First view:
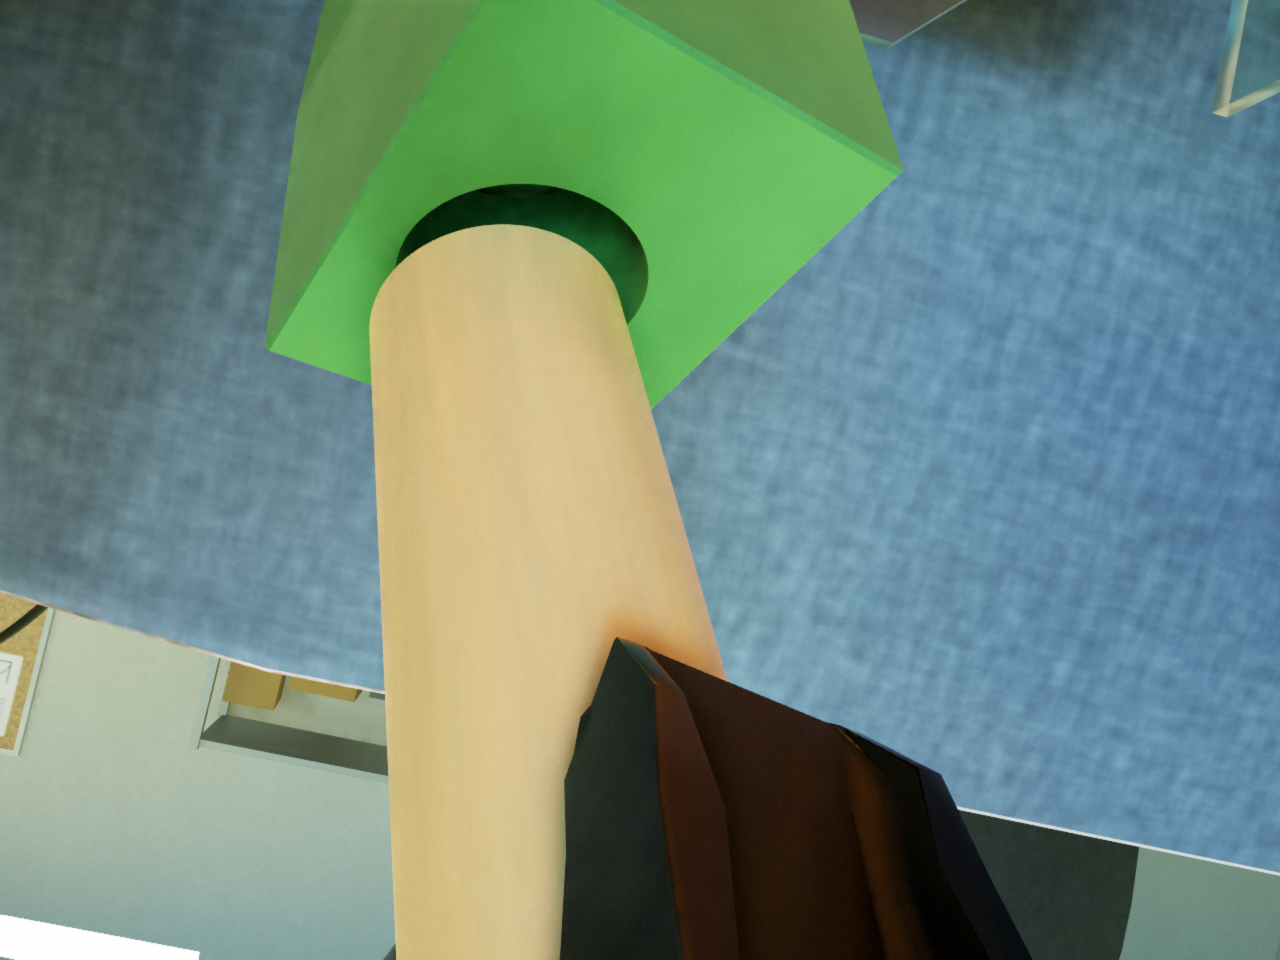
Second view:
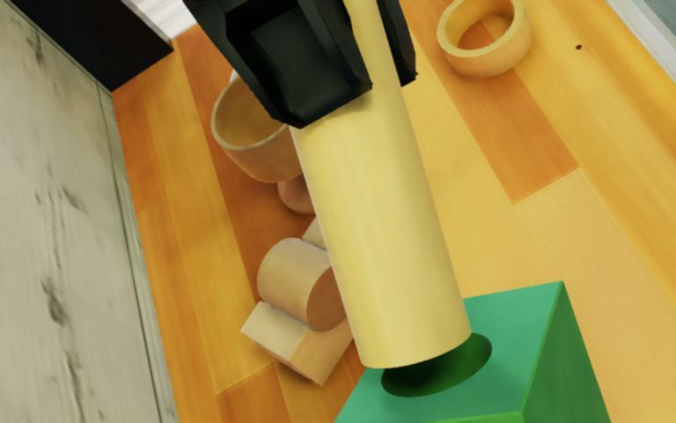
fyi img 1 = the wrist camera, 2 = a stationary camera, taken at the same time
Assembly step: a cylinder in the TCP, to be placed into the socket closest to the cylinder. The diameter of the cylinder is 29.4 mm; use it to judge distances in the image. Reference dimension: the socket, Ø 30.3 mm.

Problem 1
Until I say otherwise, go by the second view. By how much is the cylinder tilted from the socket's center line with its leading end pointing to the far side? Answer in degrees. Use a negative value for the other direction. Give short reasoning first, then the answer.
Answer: If it were straight, the cylinder would be seen about 65° from end-on
It's seen about 74° from end-on
Its tail end leans 74 - 65 = 9° to the far side, so its leading end points to the near side
Answer: -9
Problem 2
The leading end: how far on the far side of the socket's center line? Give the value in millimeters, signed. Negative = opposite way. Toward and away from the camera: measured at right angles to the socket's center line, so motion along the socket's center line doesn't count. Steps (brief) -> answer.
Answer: The second view: leading end at (415, 345), socket at (435, 363)
The first view: leading end at (498, 330), socket at (523, 282)
Let g be the gap along the axis, d the offset away from the second view's camera, and s the offset to the right in the second view
s ≈ -3.1 mm
In the second view it looks 6.0 mm out along the axis: 0.89 g + 0.45 d = 6.0
In the first view it looks 5.5 mm out along the axis: 0.71 g - 0.7 d + 0.06 s = 5.5
Solving: g = 7.2 mm, d = -0.8 mm
Answer: -0.8
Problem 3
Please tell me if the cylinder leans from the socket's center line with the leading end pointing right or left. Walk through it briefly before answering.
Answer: Leading end at (415, 345)
50 mm back along its center line: (360, 158)
If it were straight, that would be at (345, 168)
The difference has a component of 17.3 px right
At about 4.07 px/mm, that's 17.3 / 4.07 = 4.3 mm
Its tail end leans asin(4.3 / 50) = 5° that way, so its leading end points left
Answer: Left
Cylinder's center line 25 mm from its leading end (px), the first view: (523, 484)
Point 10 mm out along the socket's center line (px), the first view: (525, 344)
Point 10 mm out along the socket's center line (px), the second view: (422, 330)
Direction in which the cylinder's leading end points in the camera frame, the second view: [0.29, 0.95, 0.12]
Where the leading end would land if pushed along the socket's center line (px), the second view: (425, 368)
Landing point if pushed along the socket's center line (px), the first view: (497, 286)
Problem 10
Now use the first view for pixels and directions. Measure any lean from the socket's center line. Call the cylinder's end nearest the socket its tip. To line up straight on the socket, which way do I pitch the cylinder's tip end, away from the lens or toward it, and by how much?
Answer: Toward the lens, 8°
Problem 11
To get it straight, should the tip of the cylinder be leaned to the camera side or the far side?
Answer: Lean it 8° to the camera side.
